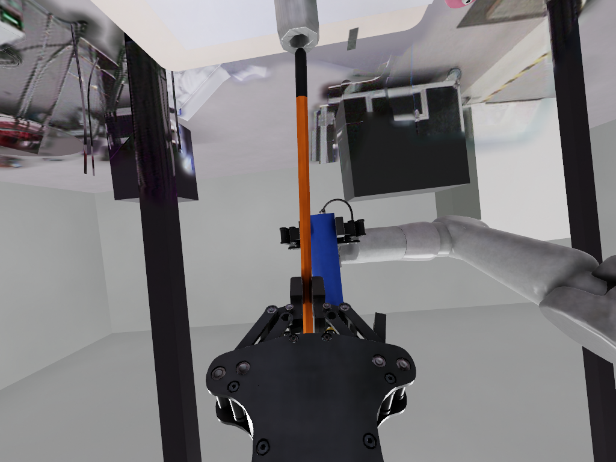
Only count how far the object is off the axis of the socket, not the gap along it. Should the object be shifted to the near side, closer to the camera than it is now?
Yes

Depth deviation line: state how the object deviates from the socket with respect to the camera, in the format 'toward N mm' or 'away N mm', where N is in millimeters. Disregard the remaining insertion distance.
away 2.9 mm

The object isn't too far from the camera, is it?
Yes, it is.

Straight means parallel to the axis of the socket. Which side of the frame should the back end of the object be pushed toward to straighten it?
Right

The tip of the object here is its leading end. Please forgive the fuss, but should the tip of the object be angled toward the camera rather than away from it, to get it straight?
No

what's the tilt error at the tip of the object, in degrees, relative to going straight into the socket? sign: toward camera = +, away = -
+6.3°
